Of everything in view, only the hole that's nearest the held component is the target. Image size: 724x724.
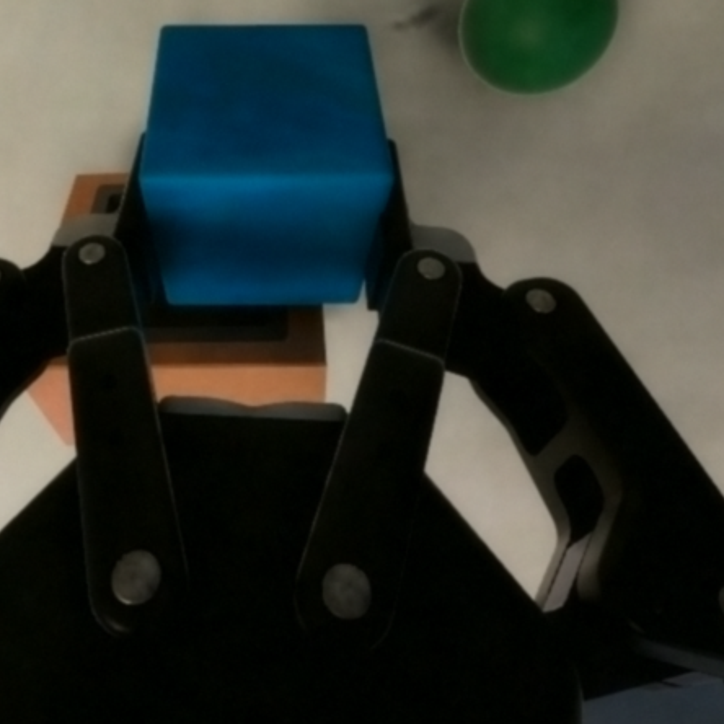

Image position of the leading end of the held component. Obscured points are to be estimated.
(261, 229)

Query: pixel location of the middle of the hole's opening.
(180, 252)

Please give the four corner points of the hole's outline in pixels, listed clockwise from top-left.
(109, 194), (270, 188), (269, 325), (74, 329)

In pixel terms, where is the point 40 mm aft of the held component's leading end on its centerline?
(264, 125)

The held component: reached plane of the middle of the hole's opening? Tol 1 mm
no

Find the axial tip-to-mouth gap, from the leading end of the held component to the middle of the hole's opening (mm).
9.0 mm

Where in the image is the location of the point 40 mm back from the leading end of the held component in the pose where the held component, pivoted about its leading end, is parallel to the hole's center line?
(252, 112)

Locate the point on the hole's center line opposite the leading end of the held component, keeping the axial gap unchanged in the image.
(175, 232)

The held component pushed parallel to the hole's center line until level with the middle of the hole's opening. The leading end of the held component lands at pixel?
(263, 250)

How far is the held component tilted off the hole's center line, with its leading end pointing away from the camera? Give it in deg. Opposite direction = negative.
7

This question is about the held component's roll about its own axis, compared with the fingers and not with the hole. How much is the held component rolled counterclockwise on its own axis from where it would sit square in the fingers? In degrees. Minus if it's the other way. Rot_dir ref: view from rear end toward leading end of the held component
3

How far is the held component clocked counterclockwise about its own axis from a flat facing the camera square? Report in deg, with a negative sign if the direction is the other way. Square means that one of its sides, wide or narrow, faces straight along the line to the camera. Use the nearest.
2

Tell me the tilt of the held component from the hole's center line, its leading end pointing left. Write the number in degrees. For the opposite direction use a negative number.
3

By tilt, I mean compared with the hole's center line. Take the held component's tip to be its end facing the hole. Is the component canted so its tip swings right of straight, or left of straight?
Left

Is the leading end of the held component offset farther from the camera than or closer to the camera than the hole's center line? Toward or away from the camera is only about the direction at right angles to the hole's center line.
closer

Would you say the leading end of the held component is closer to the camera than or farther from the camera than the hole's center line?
closer
